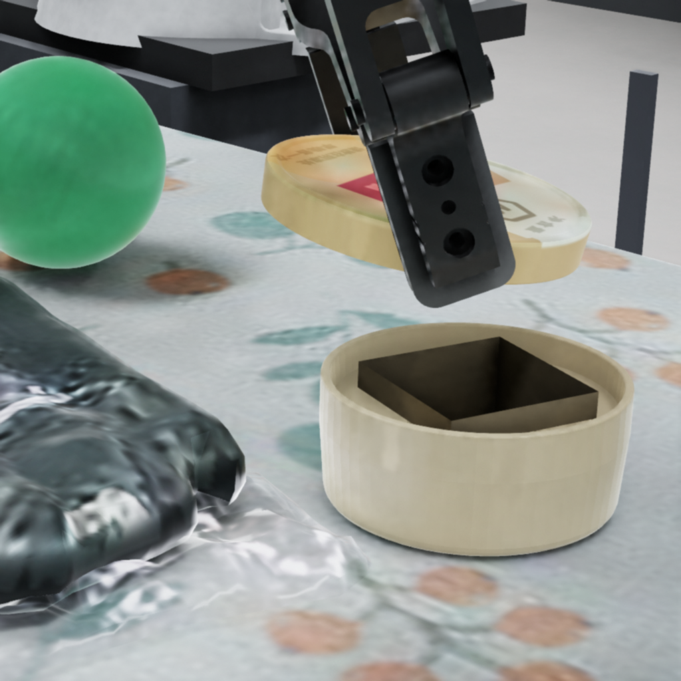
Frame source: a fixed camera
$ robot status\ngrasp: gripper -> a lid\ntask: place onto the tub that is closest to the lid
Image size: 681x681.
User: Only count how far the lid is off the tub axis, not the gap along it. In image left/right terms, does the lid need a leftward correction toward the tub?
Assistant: No
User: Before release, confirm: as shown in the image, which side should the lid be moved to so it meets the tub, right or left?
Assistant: Right
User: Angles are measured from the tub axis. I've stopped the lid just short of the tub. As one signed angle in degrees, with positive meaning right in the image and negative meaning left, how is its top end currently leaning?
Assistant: 9.0°
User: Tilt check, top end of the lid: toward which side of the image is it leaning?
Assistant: Right
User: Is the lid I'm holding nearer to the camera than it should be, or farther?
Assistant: It's farther than it should be.
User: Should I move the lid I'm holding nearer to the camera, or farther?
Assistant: I should move it nearer.
